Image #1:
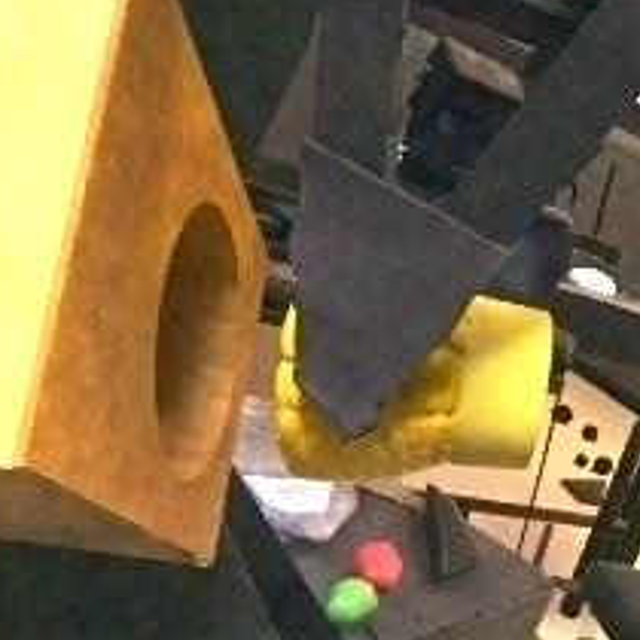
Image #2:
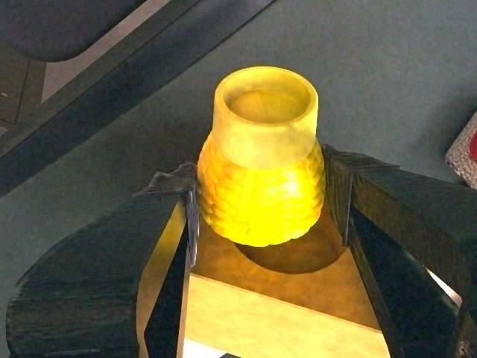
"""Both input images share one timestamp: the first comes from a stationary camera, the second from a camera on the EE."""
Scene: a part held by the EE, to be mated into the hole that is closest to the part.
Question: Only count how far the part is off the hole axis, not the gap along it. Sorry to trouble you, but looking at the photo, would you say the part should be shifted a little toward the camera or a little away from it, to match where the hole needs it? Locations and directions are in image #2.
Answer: away
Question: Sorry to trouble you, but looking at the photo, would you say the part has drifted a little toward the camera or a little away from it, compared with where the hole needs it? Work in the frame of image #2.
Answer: toward
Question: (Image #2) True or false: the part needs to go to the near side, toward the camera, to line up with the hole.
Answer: False
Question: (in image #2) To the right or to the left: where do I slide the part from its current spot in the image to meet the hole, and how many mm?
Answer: To the right, 10.3 mm
